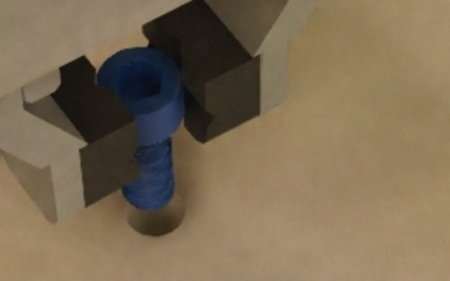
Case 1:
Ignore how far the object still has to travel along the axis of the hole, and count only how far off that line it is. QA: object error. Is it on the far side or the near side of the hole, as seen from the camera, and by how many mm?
Far side, 2.5 mm
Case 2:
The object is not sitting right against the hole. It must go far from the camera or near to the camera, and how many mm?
Near to the camera, by 2.5 mm.
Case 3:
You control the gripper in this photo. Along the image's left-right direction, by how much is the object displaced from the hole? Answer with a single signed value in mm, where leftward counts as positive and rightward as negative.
+0.8 mm
